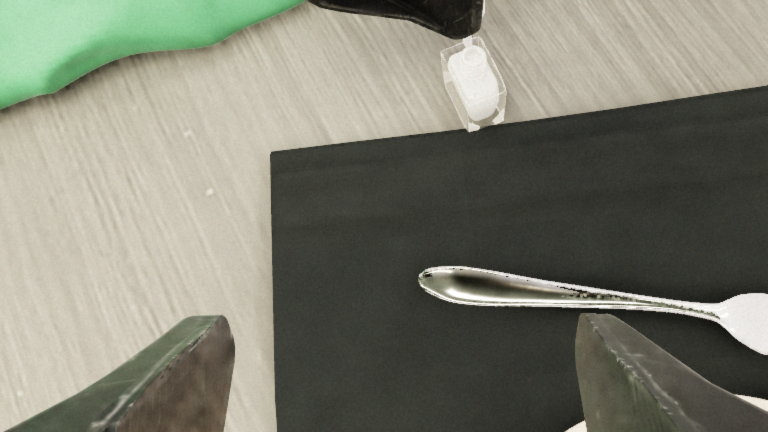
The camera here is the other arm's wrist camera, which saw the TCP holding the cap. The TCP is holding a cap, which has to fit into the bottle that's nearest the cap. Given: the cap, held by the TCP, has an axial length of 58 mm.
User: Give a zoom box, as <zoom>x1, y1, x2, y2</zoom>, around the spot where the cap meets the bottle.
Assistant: <zoom>440, 10, 540, 110</zoom>
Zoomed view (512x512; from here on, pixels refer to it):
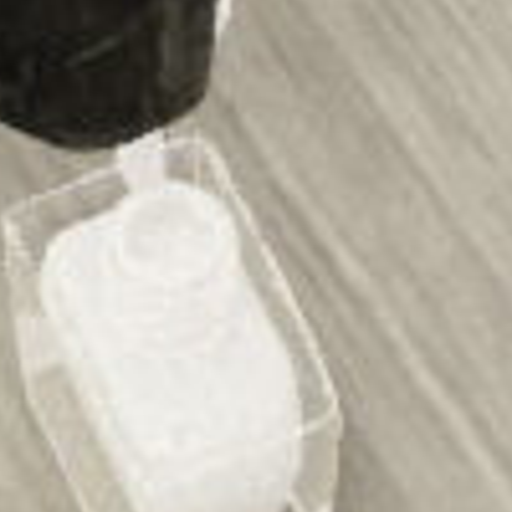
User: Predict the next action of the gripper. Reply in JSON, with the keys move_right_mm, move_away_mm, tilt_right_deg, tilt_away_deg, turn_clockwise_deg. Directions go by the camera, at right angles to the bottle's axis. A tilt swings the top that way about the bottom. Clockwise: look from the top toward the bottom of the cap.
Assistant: {"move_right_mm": 2.0, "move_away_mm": -0.1, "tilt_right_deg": 1, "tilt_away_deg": -1, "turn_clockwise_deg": 0}
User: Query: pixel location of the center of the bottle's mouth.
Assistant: (167, 231)
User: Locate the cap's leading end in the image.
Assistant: (143, 186)
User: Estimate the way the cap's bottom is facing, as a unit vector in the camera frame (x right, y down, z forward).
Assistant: [0.13, 0.35, 0.93]
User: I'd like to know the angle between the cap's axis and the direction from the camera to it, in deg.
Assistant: 32°
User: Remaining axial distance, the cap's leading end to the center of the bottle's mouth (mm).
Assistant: 7 mm
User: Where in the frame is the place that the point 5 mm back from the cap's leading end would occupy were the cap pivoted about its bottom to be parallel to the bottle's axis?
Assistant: (142, 154)
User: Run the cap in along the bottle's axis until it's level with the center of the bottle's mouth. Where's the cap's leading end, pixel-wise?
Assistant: (144, 231)
